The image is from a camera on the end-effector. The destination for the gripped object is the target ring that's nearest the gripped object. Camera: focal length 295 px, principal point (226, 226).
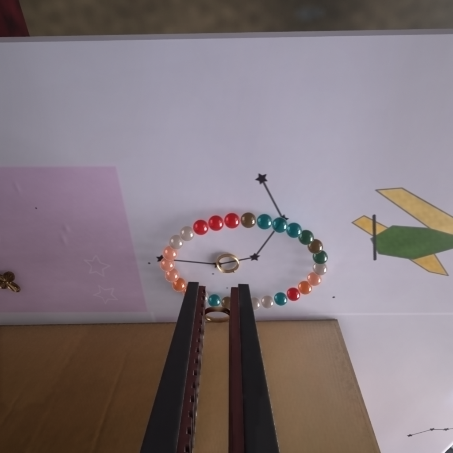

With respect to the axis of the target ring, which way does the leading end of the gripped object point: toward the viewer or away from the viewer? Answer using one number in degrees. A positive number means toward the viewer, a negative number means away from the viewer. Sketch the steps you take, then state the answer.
Leading end at (216, 312)
10 mm back along its center line: (215, 334)
If it were straight, that would be at (216, 331)
The difference has a component of 4.1 px away from the viewer
At about 1.52 px/mm, that's 4.1 / 1.52 = 2.7 mm
Its rear end leans asin(2.7 / 10) = 16° that way, so its leading end points toward the viewer
So: 16
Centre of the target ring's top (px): (228, 265)
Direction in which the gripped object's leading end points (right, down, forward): [0.02, -0.75, 0.66]
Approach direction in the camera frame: [0.00, -0.54, 0.84]
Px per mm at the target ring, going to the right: 1.8
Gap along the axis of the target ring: 32.5 mm
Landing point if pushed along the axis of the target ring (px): (218, 265)
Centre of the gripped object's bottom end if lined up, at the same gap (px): (228, 312)
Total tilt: 16°
